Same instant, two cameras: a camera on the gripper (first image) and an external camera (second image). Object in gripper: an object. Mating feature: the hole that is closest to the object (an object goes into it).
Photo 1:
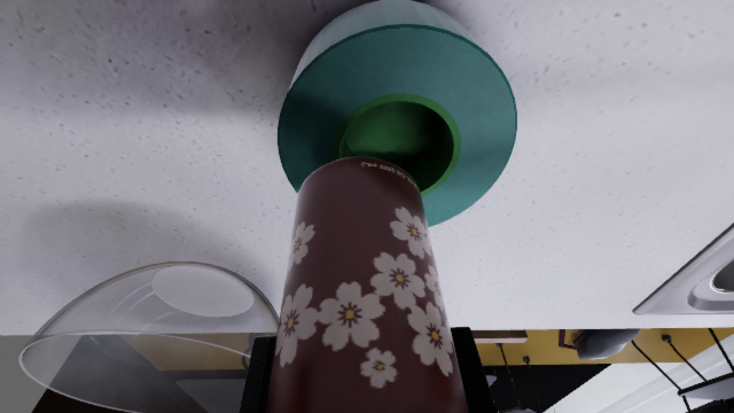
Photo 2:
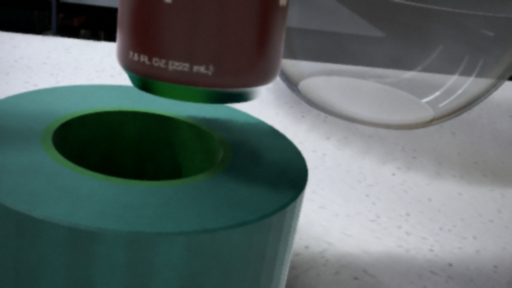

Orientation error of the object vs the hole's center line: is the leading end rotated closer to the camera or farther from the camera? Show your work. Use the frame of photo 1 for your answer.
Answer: Leading end at (358, 192)
50 mm back along its center line: (362, 287)
If it were straight, that would be at (359, 281)
The difference has a component of 7.3 px farther from the camera
At about 1.52 px/mm, that's 7.3 / 1.52 = 4.8 mm
Its rear end leans asin(4.8 / 50) = 6° that way, so its leading end points closer to the camera
=> closer

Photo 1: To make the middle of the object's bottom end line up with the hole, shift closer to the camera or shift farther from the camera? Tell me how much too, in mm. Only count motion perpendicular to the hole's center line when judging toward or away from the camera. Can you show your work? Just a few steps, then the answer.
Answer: Photo 1: leading end at (358, 192), hole at (396, 155)
Photo 2: leading end at (196, 87), hole at (139, 141)
Let g be the gap along the axis, d the offset away from photo 1's camera, and s the offset to the right in photo 1
s ≈ -19.8 mm
In photo 1 it looks 14.2 mm out along the axis: 0.56 g + 0.82 d + 0.09 s = 14.2
In photo 2 it looks 21.3 mm out along the axis: 0.91 g + 0.4 d - 0.08 s = 21.3
Solving: g = 18.7 mm, d = 6.7 mm
=> closer, 6.7 mm

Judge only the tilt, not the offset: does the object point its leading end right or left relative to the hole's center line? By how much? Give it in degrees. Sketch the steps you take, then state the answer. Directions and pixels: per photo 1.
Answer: Leading end at (358, 192)
50 mm back along its center line: (362, 287)
If it were straight, that would be at (359, 281)
The difference has a component of 1.9 px right
At about 2.68 px/mm, that's 1.9 / 2.68 = 0.7 mm
Its rear end leans asin(0.7 / 50) = 1° that way, so its leading end points left
=> left, 1°
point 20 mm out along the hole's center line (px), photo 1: (400, 180)
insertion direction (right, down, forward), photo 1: [-0.02, -0.68, 0.73]
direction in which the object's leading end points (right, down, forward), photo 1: [-0.04, -0.75, 0.66]
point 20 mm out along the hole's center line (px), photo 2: (145, 87)
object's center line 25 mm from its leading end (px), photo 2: (203, 16)
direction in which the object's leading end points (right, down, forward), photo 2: [-0.12, 0.94, 0.31]
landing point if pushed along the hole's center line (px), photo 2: (190, 135)
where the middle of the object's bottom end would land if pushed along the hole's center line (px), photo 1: (358, 169)
